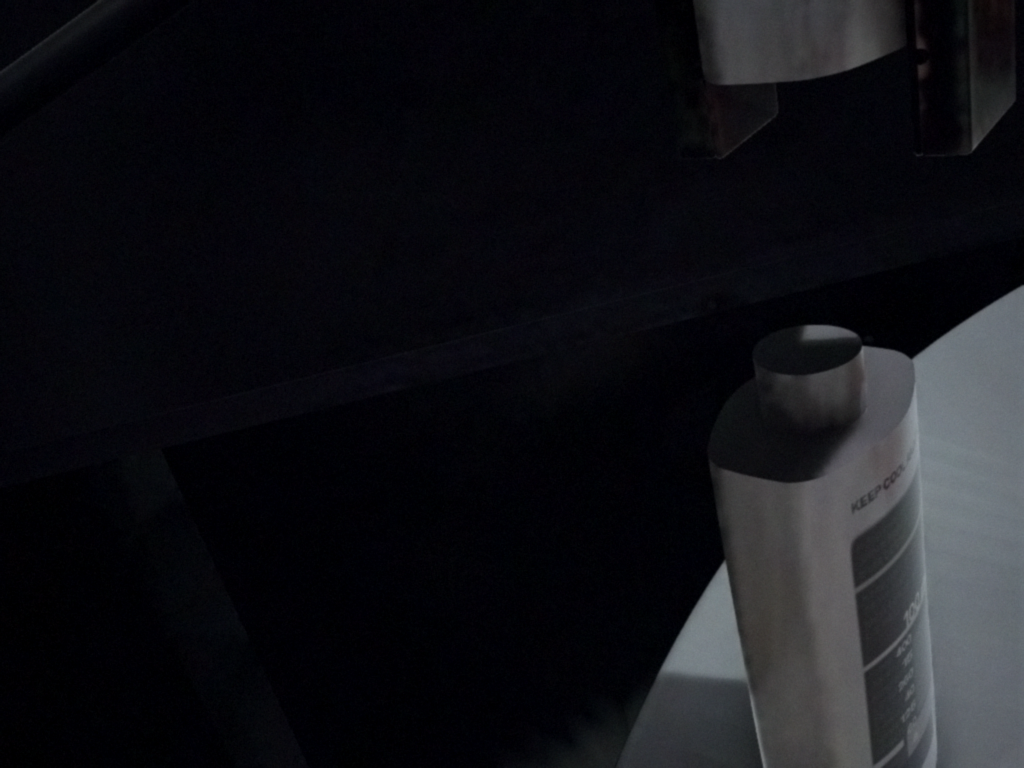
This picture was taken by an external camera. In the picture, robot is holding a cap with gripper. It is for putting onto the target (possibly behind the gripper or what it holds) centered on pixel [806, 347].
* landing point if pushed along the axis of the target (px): (860, 349)
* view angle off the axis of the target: 61.8°
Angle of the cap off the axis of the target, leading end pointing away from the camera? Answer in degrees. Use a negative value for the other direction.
0.2
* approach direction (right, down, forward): [0.23, 0.86, 0.46]
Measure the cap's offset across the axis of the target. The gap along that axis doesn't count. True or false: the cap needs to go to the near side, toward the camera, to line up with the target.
False
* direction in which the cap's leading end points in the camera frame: [0.24, 0.86, 0.46]
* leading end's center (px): (835, 33)
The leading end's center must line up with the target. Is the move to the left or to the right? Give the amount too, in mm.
left, 8.6 mm
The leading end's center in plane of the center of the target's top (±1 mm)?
no
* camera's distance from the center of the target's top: 17.7 cm
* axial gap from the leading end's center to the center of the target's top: 51.3 mm
